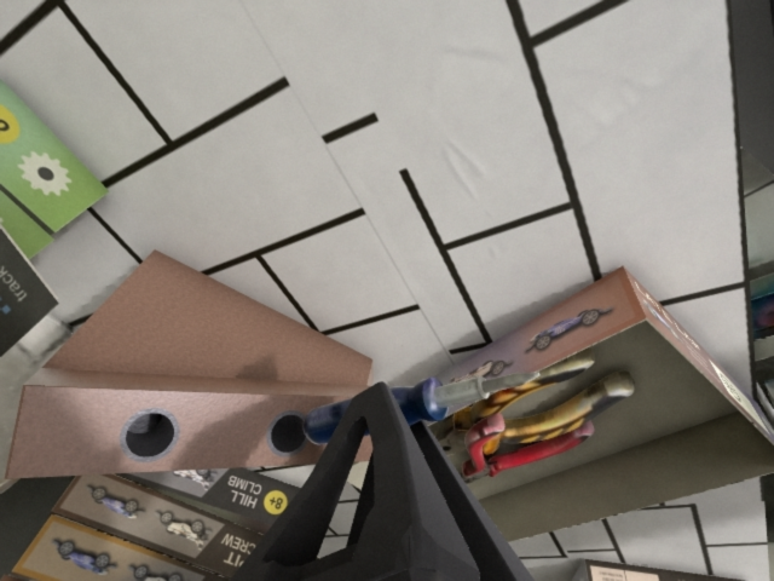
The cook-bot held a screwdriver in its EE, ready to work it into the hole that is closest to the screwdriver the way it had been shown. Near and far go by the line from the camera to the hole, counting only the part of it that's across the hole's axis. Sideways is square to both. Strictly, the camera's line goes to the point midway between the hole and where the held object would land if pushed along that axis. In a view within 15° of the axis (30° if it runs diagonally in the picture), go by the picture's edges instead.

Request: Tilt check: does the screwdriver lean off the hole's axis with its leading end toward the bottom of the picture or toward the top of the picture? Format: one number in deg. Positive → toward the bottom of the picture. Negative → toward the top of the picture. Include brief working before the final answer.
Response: Leading end at (311, 427)
50 mm back along its center line: (403, 406)
If it were straight, that would be at (373, 461)
The difference has a component of 64.0 px toward the top of the picture
At about 3.12 px/mm, that's 64.0 / 3.12 = 20.5 mm
Its rear end leans asin(20.5 / 50) = 24° that way, so its leading end points toward the bottom of the picture
=> 24
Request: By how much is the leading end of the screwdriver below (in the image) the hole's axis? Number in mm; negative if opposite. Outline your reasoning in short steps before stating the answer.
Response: Leading end at (311, 427), hole at (289, 433)
Gap along the axis ≈ 15.6 mm
Pushed straight in, it lands at (297, 420)
Its miss has a component of 16.0 px toward the top of the picture
Scale that way ≈ 2.43 px/mm
Offset = 16.0 / 2.43 = 6.6 mm
=> -6.6
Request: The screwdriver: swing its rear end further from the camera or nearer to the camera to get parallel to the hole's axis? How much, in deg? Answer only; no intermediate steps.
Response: 5 deg nearer
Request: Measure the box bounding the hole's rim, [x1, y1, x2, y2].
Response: [271, 414, 306, 452]
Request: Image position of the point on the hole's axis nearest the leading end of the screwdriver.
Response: (302, 442)
